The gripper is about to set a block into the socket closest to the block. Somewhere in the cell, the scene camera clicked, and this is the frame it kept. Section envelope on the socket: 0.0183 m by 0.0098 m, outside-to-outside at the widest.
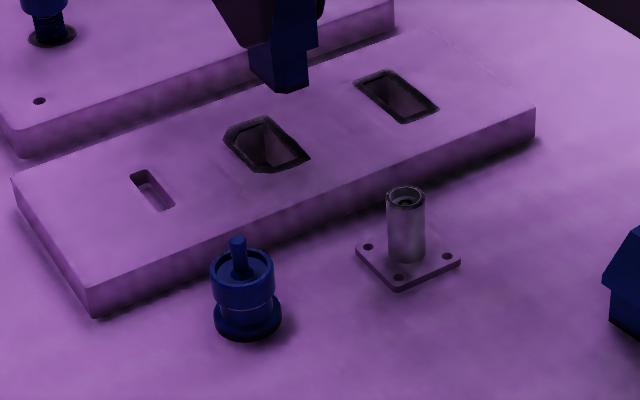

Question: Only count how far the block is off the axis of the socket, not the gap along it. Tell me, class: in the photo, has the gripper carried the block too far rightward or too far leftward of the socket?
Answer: It has carried it too far rightward.

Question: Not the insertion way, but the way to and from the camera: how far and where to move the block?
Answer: 5.3 mm closer to the camera
